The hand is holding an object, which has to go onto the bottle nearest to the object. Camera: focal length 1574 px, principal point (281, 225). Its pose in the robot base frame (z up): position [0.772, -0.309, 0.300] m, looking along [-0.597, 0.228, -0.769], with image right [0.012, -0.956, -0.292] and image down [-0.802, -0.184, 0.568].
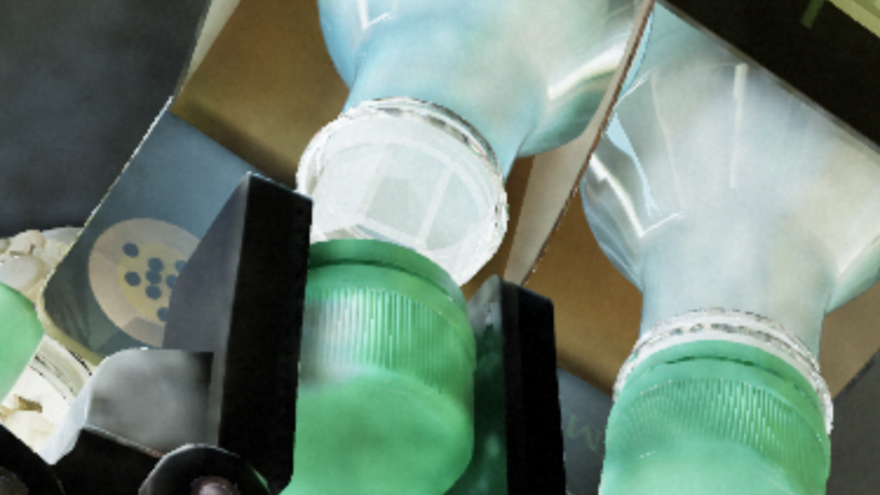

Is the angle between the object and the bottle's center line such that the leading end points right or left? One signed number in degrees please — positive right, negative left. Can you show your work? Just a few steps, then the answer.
Leading end at (355, 316)
10 mm back along its center line: (352, 386)
If it were straight, that would be at (331, 375)
The difference has a component of 24.5 px right
At about 9.52 px/mm, that's 24.5 / 9.52 = 2.6 mm
Its rear end leans asin(2.6 / 10) = 15° that way, so its leading end points left
Answer: -15
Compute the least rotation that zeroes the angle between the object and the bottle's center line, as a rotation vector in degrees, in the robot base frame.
[-13, 8, 0]
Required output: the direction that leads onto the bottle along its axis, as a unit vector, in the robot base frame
[0.00, 0.00, -1.00]
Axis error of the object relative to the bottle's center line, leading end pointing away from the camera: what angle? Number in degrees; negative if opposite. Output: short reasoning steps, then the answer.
If it were straight, the object would be seen about 42° from end-on
It's seen about 47° from end-on
Its rear end leans 47 - 42 = 5° away from the camera, so its leading end points toward the camera
Answer: -5
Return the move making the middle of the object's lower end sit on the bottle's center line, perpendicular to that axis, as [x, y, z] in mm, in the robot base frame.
[-0.5, 0.5, 0.0]
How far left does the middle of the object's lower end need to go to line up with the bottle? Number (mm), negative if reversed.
0.4
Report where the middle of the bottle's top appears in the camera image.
(363, 289)
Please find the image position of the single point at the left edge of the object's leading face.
(245, 293)
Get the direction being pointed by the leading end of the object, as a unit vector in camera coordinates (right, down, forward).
[0.06, -0.69, 0.72]
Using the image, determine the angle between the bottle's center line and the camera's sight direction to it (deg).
41 degrees
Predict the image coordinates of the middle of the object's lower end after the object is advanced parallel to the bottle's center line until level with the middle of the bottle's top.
(368, 286)
